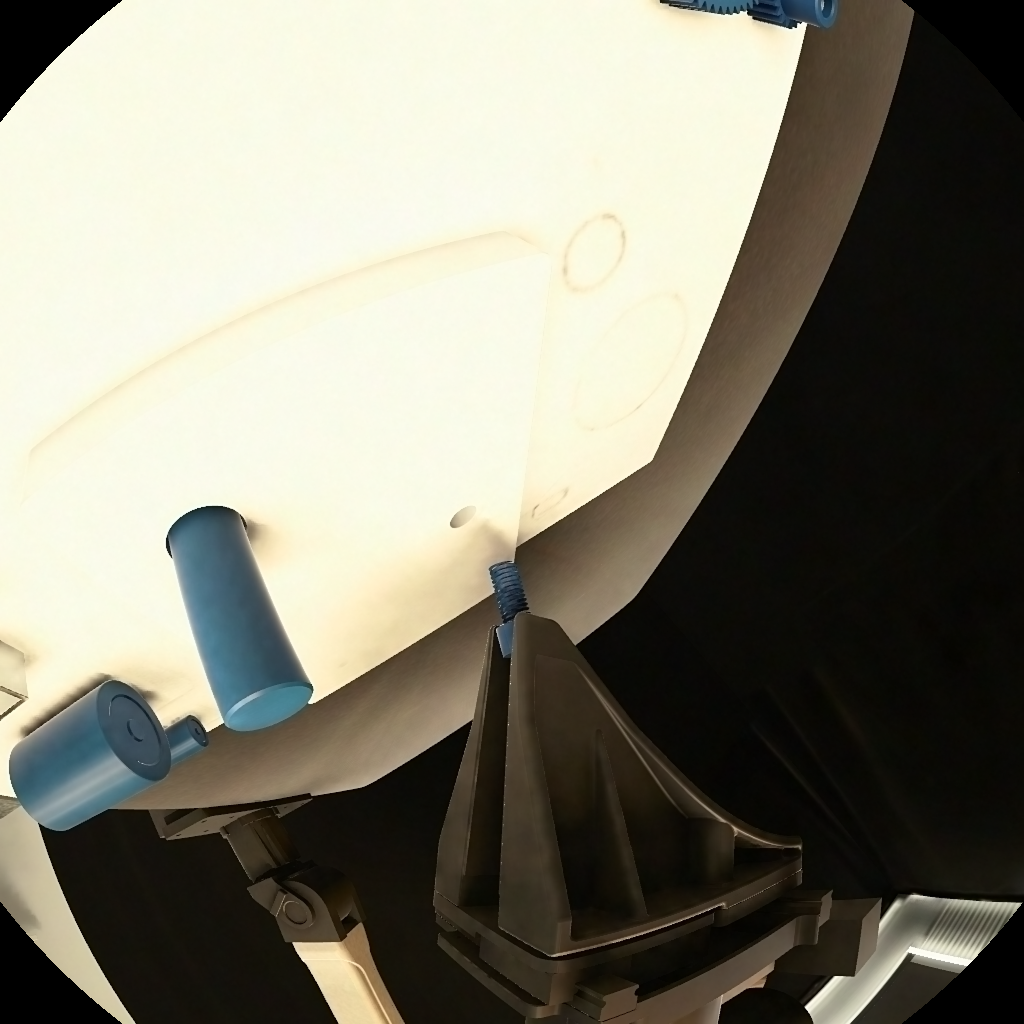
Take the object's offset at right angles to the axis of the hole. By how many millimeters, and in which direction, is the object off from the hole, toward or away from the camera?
4 mm away from the camera
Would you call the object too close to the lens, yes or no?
No
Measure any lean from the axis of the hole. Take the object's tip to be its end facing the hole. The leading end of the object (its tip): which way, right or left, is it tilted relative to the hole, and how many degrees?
Right, 22°
